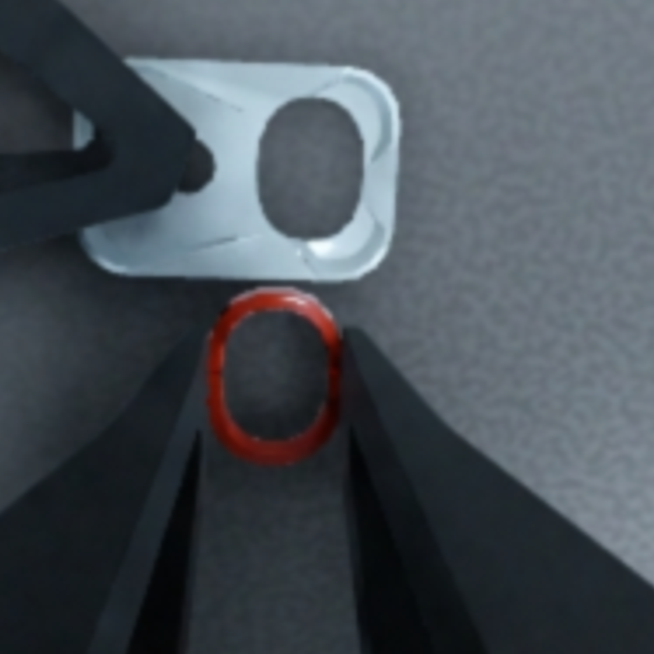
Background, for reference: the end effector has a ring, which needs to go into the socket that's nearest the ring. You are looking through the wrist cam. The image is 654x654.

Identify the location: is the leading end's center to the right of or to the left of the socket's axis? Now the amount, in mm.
Right, 7.3 mm
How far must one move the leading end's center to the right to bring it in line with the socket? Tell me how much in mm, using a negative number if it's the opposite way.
-7.3
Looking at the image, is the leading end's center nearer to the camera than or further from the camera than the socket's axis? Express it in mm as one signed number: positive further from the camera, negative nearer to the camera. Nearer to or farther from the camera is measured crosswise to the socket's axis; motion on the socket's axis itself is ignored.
30.8
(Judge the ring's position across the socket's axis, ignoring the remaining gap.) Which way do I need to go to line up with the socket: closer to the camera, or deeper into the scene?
Closer to the camera.
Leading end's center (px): [274, 371]
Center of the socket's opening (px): [237, 172]
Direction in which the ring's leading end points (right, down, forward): [-0.04, -0.15, 0.99]
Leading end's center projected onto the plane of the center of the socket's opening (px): [273, 350]
